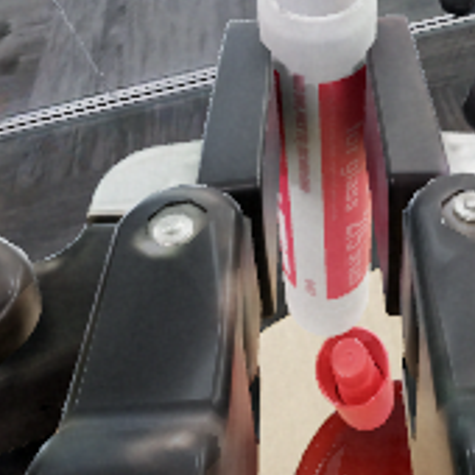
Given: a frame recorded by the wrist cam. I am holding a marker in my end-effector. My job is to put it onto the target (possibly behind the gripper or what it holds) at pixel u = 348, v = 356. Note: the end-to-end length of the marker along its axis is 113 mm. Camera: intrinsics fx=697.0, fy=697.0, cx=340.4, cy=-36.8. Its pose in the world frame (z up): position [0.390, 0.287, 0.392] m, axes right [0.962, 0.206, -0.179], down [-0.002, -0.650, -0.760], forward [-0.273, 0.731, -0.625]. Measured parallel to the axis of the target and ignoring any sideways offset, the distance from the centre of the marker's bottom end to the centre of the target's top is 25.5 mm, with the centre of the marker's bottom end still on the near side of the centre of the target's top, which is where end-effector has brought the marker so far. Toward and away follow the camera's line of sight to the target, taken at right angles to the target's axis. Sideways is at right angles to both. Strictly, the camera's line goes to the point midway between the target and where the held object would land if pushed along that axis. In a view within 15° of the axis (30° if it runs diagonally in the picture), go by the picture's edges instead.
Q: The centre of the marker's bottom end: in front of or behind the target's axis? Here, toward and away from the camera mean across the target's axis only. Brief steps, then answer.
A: Lower end at (327, 295), target at (348, 356)
Gap along the axis ≈ 25.5 mm
Pushed straight on, it lands at (347, 343)
Its miss has a component of 11.9 px away from the viewer
Scale that way ≈ 4.21 px/mm
Offset = 11.9 / 4.21 = 2.8 mm
Answer: behind

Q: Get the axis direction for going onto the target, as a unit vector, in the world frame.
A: [0.00, 0.00, -1.00]

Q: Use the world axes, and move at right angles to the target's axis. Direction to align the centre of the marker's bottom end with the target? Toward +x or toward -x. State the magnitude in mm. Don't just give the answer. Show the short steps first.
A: Move to the right ≈ -1.0 mm, along [0.82, 0.58, 0.00]
Move away from the viewer ≈ -2.8 mm, along [-0.58, 0.82, 0.00]
x: -1.0 × 0.82 + -2.8 × -0.58 = 0.8 mm
Answer: +x, 0.8 mm

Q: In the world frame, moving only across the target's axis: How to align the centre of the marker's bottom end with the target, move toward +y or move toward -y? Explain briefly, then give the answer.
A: Move to the right ≈ -1.0 mm, along [0.82, 0.58, 0.00]
Move away from the viewer ≈ -2.8 mm, along [-0.58, 0.82, 0.00]
y: -1.0 × 0.58 + -2.8 × 0.82 = -2.9 mm
Answer: -y

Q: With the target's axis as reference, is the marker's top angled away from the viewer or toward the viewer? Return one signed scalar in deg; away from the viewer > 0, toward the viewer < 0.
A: -4

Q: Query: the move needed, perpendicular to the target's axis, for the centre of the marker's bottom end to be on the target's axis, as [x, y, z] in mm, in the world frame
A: [0.8, -2.9, 0.0]

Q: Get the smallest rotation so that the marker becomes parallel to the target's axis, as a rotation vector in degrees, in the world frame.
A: [2, -10, 0]

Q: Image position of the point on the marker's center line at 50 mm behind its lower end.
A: (322, 163)

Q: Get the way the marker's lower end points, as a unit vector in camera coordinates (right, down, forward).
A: [0.01, 0.77, 0.64]

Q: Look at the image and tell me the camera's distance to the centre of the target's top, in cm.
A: 19.4 cm

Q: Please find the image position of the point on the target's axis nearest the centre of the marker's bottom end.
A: (328, 309)

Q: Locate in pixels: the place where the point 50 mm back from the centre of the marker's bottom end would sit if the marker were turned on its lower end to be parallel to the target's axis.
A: (273, 165)
